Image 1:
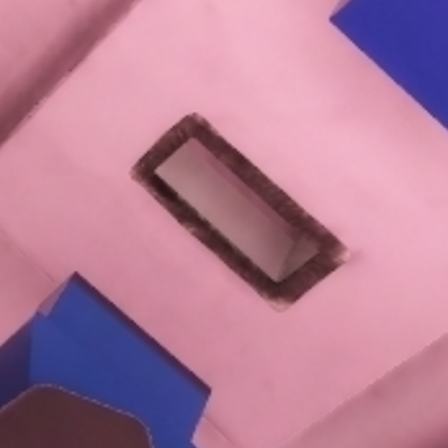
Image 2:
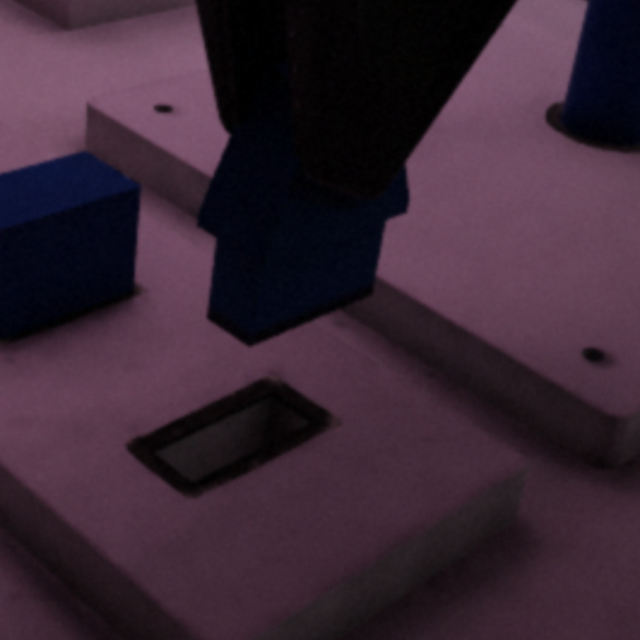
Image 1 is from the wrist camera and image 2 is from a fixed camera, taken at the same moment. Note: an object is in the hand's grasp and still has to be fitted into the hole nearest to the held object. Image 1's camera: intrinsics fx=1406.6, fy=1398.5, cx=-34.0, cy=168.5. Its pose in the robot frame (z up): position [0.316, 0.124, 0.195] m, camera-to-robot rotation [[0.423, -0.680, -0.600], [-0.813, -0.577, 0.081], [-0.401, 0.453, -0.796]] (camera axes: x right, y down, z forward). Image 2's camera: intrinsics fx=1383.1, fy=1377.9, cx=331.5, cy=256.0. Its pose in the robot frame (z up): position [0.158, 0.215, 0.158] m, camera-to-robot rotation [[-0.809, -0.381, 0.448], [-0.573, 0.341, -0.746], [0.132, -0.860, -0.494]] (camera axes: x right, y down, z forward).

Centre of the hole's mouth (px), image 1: (235, 212)
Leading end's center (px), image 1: (125, 346)
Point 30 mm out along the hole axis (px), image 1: (156, 363)
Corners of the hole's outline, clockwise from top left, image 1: (150, 173), (192, 134), (322, 253), (276, 288)
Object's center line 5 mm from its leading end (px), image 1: (110, 374)
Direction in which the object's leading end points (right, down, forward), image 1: [0.38, -0.47, 0.80]
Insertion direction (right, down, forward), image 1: [0.40, -0.45, 0.80]
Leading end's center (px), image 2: (292, 306)
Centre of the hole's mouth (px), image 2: (234, 434)
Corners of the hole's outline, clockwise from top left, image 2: (149, 449), (272, 390), (315, 420), (192, 483)
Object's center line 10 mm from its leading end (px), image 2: (304, 222)
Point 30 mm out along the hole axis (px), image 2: (262, 208)
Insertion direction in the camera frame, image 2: [-0.13, 0.86, 0.49]
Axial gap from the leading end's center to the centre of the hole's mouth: 22 mm
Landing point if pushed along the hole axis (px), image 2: (268, 470)
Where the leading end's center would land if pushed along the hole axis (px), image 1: (185, 240)

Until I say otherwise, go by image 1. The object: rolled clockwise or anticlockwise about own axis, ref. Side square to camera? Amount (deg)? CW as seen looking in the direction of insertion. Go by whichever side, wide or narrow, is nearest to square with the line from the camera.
17° clockwise

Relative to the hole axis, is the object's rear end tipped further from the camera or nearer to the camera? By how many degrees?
0°

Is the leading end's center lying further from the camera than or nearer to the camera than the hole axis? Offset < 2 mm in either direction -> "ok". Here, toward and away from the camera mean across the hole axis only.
Further

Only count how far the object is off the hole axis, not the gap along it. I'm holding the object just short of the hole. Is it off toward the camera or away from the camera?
It's off away from the camera.

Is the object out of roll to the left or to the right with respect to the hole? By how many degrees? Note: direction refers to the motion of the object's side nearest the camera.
1° left

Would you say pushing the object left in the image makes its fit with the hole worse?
Yes

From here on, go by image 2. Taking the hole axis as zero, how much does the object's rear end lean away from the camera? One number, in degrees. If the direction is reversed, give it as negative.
1
